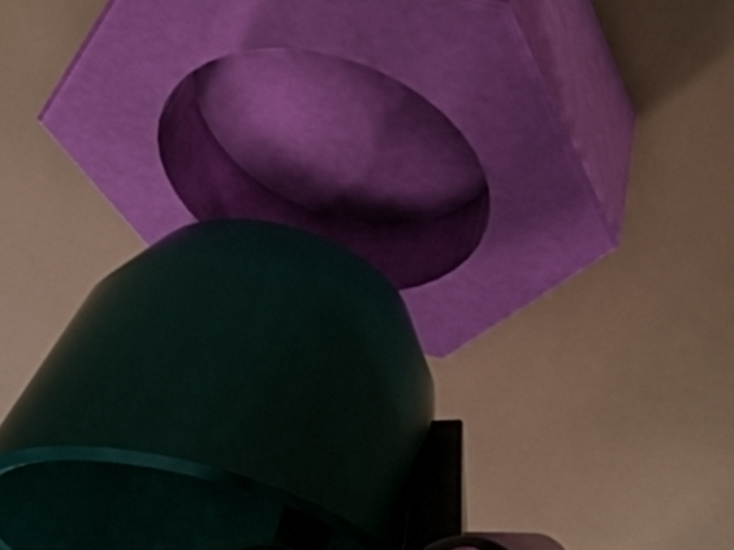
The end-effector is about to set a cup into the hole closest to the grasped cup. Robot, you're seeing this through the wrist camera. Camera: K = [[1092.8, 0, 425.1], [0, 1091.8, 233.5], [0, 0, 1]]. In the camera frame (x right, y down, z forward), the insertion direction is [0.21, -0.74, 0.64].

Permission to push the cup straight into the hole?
Not yet. Swing the cup's rear end 2.4° to the left, pivoting on its leading end. Shift the cup 6.7 mm toward the viewer. Then slide it straight in.
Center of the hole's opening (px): (321, 183)
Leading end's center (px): (278, 306)
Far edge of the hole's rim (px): (286, 277)
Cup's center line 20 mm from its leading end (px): (243, 413)
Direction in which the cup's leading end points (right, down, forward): [0.17, -0.76, 0.62]
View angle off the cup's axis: 57.3°
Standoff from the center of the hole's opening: 22.2 mm
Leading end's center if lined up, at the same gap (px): (283, 283)
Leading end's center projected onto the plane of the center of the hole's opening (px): (315, 208)
